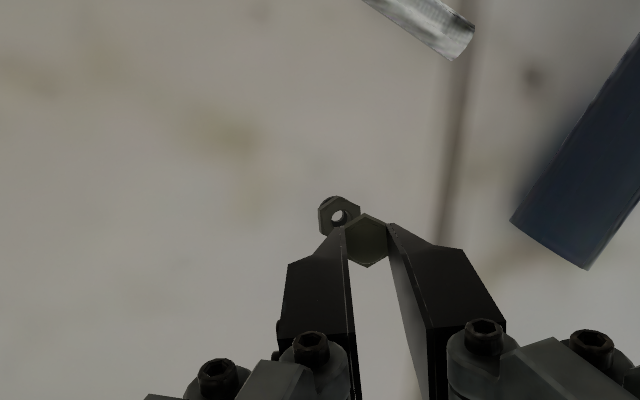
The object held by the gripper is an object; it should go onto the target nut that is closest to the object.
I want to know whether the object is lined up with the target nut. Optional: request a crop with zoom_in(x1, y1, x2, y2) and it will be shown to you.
zoom_in(310, 170, 410, 270)
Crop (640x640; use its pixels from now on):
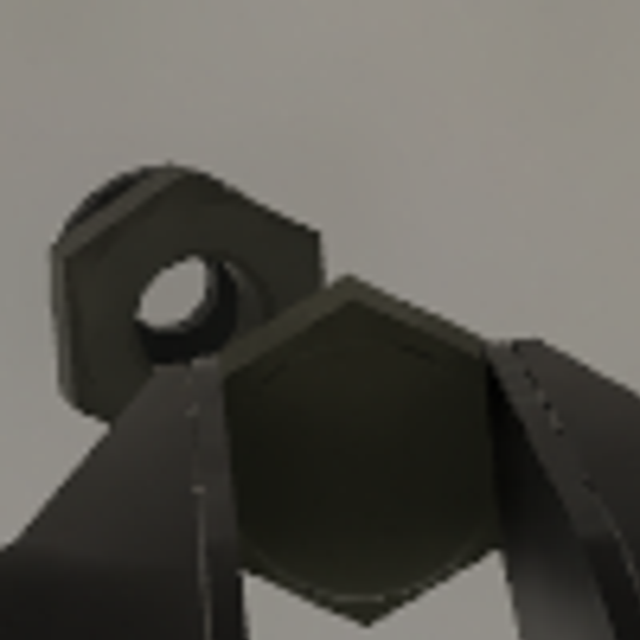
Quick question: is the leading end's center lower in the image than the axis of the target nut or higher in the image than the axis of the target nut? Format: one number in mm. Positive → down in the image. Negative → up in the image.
0
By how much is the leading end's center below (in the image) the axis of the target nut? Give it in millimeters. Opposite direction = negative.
0
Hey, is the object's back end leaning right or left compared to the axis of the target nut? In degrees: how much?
left, 10°
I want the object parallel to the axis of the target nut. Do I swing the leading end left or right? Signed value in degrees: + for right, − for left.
-10
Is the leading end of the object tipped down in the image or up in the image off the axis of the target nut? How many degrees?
up, 11°
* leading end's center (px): [352, 430]
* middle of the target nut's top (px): [203, 322]
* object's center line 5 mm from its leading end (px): [362, 474]
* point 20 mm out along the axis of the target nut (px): [294, 385]
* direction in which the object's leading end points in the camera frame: [0.00, -0.30, 0.96]
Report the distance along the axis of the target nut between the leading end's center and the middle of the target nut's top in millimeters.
Unclear when looking along the axis: about 19 to 37 mm. A look from the side would help.
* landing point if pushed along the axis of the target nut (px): [202, 327]
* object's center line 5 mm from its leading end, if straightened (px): [383, 452]
